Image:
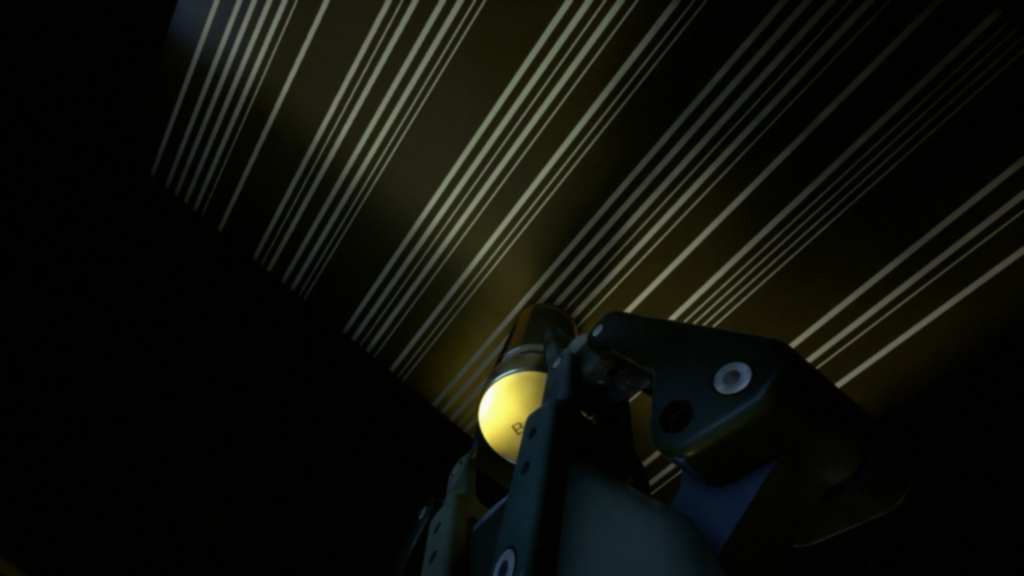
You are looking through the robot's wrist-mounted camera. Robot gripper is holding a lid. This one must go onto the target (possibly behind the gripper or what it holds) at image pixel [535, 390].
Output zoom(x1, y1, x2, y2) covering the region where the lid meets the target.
zoom(440, 290, 640, 490)
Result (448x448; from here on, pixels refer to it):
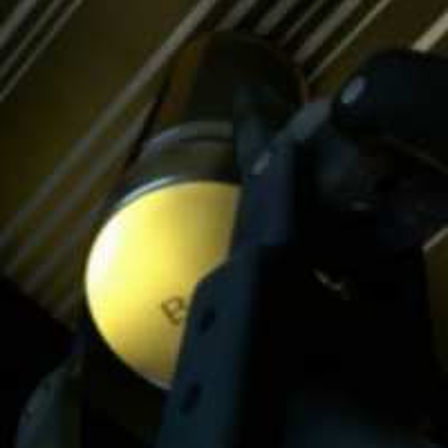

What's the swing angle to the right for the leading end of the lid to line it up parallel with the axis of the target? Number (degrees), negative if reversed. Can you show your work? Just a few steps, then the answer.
Leading end at (208, 247)
10 mm back along its center line: (207, 279)
If it were straight, that would be at (203, 278)
The difference has a component of 4.0 px to the right
At about 5.65 px/mm, that's 4.0 / 5.65 = 0.7 mm
Its tail end leans asin(0.7 / 10) = 4° that way, so its leading end points to the left
Answer: +4

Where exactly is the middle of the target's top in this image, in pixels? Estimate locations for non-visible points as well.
(214, 225)

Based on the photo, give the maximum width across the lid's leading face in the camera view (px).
231 px

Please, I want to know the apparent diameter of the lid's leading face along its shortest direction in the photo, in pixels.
204 px

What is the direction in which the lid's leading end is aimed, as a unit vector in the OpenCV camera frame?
[0.09, -0.22, 0.97]

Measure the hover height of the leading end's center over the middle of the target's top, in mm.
8.6 mm

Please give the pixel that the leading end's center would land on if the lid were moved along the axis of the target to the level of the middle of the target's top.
(212, 223)

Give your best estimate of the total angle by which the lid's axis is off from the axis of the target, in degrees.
4°
